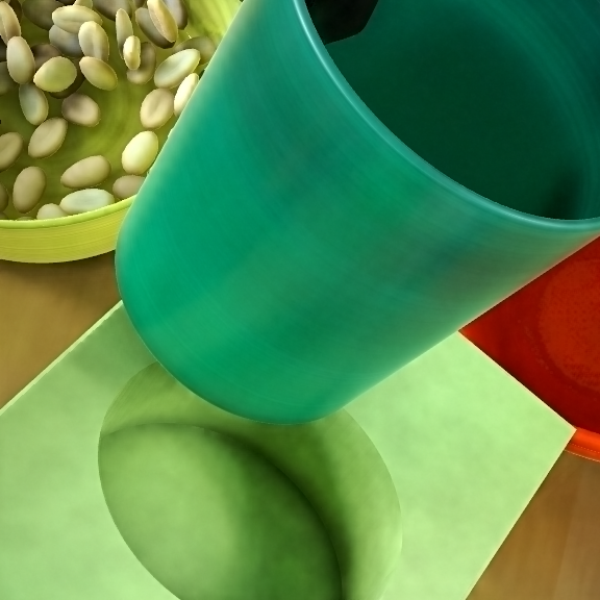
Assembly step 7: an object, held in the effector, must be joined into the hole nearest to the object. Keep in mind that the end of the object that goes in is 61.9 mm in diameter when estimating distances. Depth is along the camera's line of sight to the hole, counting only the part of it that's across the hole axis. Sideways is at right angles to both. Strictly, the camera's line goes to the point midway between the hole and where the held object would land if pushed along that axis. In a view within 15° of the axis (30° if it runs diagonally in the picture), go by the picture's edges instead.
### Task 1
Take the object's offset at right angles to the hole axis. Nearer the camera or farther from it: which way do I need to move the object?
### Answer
Nearer the camera.
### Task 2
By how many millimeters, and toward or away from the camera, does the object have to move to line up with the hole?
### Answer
25.6 mm toward the camera.
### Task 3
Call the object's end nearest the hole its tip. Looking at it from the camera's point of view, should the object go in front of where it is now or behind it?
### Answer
front
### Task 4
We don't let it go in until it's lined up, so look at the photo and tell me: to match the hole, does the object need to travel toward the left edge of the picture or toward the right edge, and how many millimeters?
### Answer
Toward the right edge, 23.2 mm
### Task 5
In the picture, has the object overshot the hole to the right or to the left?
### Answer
It has overshot to the left.
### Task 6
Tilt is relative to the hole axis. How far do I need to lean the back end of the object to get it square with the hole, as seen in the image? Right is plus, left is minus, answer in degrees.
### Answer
-5°
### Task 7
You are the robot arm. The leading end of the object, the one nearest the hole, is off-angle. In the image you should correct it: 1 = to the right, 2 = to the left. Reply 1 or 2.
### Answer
1
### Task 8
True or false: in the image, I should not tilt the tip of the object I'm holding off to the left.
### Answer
True
